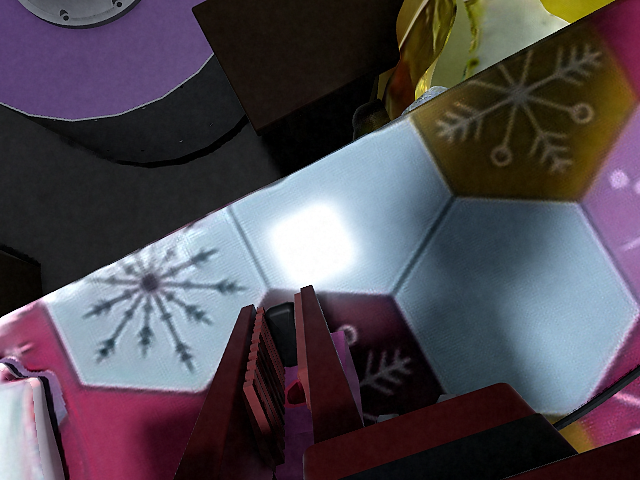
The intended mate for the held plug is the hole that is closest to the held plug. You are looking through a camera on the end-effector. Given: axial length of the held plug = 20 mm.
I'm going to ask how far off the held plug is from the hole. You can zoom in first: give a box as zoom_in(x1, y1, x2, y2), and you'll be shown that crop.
zoom_in(230, 280, 410, 460)
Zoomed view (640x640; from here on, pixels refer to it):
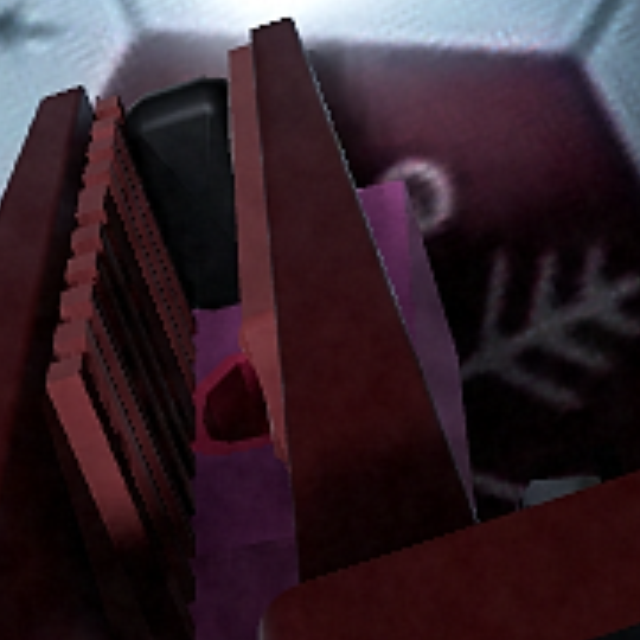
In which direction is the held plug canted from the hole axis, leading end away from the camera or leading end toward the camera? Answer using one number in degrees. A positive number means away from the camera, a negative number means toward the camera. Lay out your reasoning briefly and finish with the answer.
If it were straight, the held plug would be seen about 55° from end-on
It's seen about 64° from end-on
Its rear end leans 64 - 55 = 9° away from the camera, so its leading end points toward the camera
Final answer: -9
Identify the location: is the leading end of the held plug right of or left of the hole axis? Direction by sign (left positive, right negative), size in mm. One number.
-0.2
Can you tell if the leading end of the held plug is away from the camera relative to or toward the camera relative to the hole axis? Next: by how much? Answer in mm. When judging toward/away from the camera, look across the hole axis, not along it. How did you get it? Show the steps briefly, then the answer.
Leading end at (247, 295), hole at (279, 391)
Gap along the axis ≈ 13.9 mm
Pushed straight in, it lands at (291, 419)
Its miss has a component of 31.3 px toward the camera
Scale that way ≈ 7.38 px/mm
Offset = 31.3 / 7.38 = 4.2 mm
Final answer: toward, 4.2 mm
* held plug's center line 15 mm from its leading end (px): (190, 140)
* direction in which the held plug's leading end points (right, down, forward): [0.31, 0.93, 0.20]
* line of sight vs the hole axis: 51 degrees
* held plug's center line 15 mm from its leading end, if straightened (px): (195, 150)
